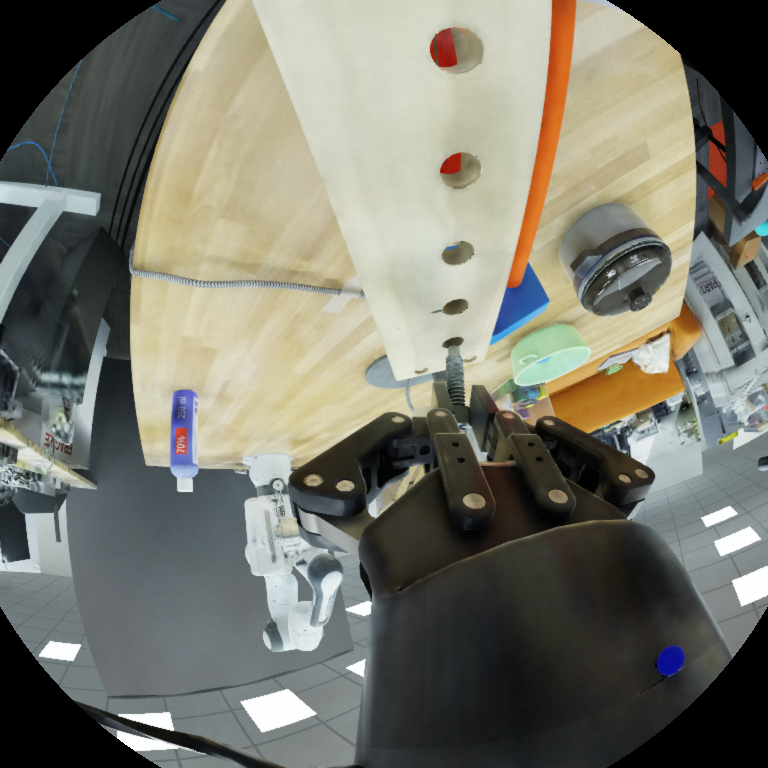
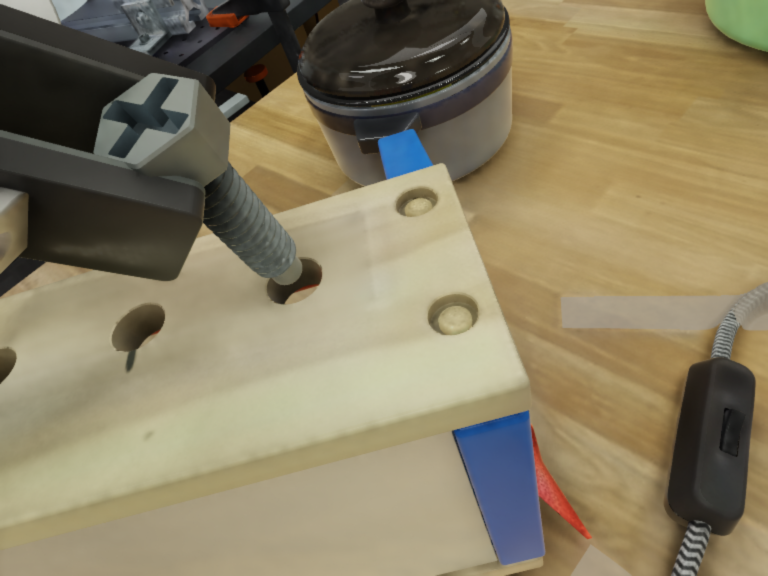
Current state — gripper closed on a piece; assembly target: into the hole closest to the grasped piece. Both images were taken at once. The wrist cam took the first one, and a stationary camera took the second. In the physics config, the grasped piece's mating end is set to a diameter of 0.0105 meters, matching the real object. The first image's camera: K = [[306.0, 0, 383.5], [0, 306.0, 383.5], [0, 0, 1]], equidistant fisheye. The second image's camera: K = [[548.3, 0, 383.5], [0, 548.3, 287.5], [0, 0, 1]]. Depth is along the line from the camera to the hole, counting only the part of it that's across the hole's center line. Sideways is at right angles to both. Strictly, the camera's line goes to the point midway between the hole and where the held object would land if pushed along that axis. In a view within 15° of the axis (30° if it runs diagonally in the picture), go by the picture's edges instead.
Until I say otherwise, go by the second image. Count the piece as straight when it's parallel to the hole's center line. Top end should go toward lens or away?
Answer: away

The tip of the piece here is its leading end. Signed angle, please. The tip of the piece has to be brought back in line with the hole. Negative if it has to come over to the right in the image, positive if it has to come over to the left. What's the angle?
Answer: 7.9°
